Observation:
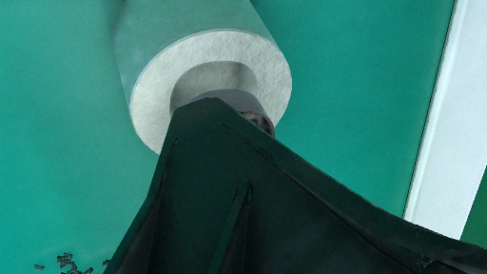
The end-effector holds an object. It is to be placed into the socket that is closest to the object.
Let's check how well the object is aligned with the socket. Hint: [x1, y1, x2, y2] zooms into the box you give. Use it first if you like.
[130, 20, 320, 210]
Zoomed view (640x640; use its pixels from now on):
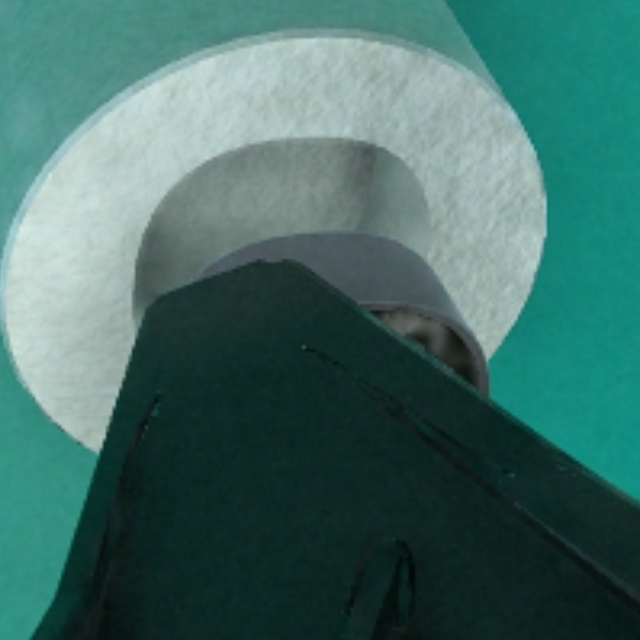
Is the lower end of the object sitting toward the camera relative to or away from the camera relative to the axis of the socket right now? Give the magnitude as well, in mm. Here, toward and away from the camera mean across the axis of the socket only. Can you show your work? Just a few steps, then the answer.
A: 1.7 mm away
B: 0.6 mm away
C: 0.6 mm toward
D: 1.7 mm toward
Leading end at (297, 360), socket at (283, 279)
Gap along the axis ≈ 11.6 mm
Pushed straight in, it lands at (261, 272)
Its miss has a component of 15.3 px toward the camera
Scale that way ≈ 9.15 px/mm
Offset = 15.3 / 9.15 = 1.7 mm
=> D
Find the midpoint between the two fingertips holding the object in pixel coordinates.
(421, 367)
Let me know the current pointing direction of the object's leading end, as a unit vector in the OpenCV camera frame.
[-0.28, -0.65, 0.71]
